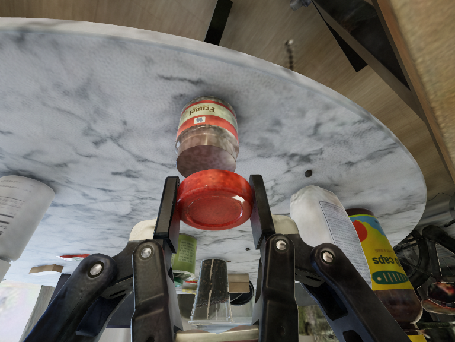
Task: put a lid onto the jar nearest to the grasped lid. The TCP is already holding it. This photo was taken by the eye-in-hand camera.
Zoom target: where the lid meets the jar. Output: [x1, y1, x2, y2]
[120, 110, 270, 260]
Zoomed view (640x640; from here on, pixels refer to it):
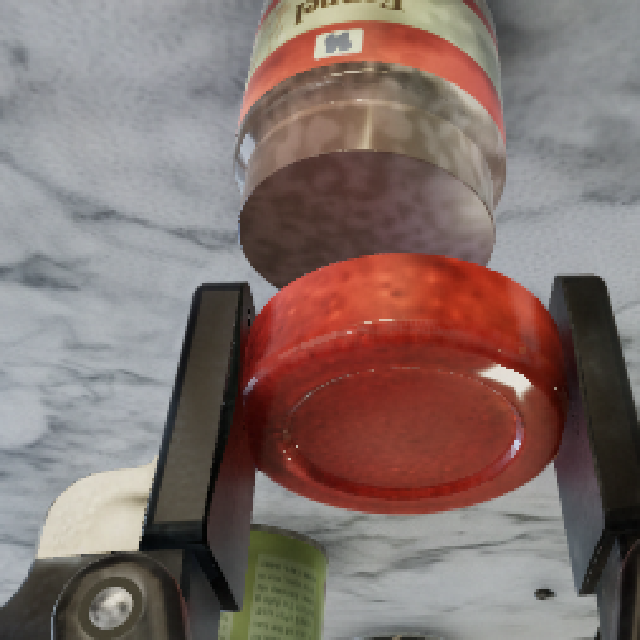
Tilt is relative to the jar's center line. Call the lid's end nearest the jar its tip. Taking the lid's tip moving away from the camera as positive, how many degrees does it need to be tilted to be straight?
-5°
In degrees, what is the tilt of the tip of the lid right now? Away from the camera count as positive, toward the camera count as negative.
+5°
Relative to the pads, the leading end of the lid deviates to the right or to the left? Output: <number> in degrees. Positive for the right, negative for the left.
+1
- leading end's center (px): [405, 360]
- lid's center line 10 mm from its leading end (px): [405, 421]
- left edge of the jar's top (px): [236, 238]
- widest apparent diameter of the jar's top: 259 px
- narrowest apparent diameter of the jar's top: 163 px
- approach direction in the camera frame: [-0.03, -0.79, 0.62]
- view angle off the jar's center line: 51°
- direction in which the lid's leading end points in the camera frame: [-0.04, -0.73, 0.69]
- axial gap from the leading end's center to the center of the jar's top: 21.4 mm
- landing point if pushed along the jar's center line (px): [406, 242]
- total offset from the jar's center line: 6.0 mm
